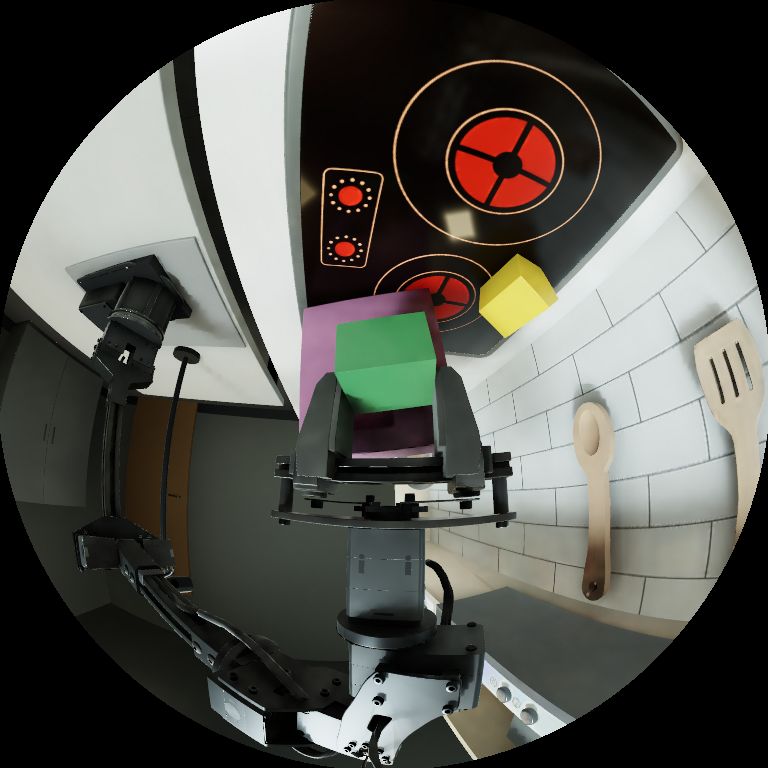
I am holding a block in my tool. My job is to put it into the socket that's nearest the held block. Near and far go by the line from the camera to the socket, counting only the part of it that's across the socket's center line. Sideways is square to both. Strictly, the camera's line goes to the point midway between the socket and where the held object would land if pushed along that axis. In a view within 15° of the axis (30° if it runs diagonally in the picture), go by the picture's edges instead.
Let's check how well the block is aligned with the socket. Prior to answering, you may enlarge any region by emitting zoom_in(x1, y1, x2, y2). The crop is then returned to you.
zoom_in(300, 290, 550, 540)
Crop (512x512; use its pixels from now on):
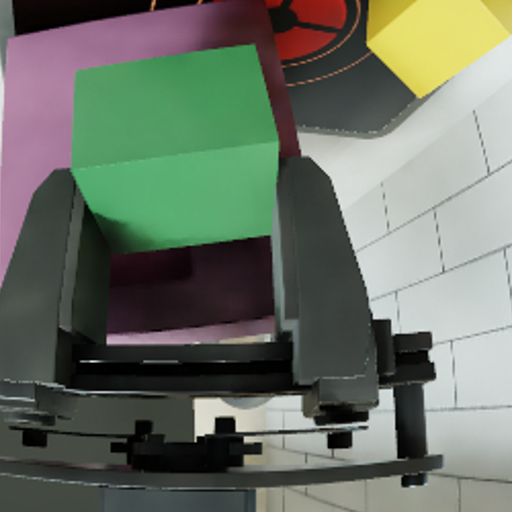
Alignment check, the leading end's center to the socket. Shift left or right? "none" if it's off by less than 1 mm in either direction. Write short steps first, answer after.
Leading end at (188, 198), socket at (111, 234)
Gap along the axis ≈ 15.5 mm
Pushed straight in, it lands at (193, 218)
Its miss has a component of 80.4 px right
Scale that way ≈ 3.62 px/mm
Offset = 80.4 / 3.62 = 22.2 mm
Answer: left
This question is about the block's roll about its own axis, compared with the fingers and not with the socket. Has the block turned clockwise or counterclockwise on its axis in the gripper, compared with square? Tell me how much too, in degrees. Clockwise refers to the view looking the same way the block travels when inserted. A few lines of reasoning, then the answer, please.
Across its leading end, its midline runs from (112, 208) to (264, 188)
Square in the fingers, that would run from (112, 202) to (265, 195)
So it's rolled about 6° counterclockwise
Answer: 6° counterclockwise
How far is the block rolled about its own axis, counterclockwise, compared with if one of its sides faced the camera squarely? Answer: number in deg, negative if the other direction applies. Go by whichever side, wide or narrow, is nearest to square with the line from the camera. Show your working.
Across its leading end, its midline runs from (112, 208) to (264, 188)
Square to the camera, that would run from (112, 213) to (263, 183)
So it's rolled about 4° clockwise
Answer: -4
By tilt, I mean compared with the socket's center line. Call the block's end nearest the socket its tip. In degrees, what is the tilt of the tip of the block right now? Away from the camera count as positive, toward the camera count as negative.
-10°
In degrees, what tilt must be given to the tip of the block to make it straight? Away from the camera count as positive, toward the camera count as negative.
+10°
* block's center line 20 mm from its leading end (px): (178, 151)
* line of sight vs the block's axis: 31°
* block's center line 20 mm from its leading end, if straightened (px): (179, 166)
